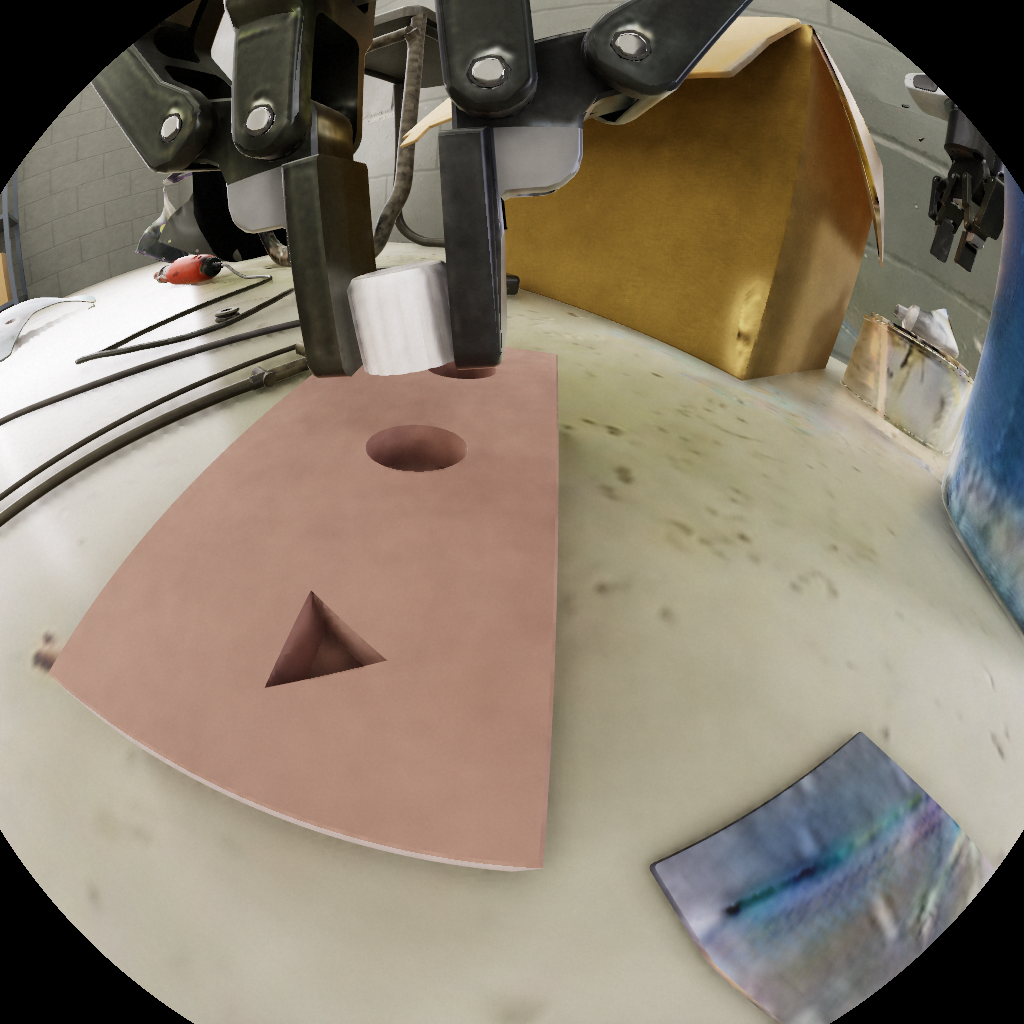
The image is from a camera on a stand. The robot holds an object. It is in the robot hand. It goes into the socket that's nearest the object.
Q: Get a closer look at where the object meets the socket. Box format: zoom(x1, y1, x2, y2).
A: zoom(290, 220, 590, 520)
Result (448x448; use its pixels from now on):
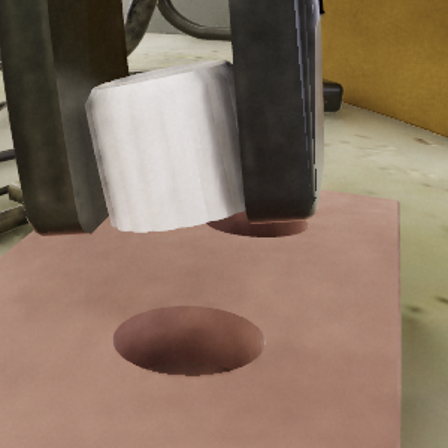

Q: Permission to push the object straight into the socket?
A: Not yet. Tilt the object's top 12 degrees to the right, pivoting on its leading end. Then guide it straight in.

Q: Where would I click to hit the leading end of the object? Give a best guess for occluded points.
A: (187, 205)

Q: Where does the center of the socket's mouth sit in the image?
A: (188, 337)

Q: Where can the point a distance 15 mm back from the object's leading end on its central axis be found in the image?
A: (162, 81)

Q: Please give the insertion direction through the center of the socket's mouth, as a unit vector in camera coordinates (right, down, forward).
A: [-0.11, 0.76, 0.64]

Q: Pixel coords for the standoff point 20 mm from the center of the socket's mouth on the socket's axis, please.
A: (187, 191)

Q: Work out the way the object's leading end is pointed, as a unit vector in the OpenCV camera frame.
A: [0.10, 0.76, 0.64]

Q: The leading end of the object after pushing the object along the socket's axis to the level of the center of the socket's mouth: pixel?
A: (188, 338)
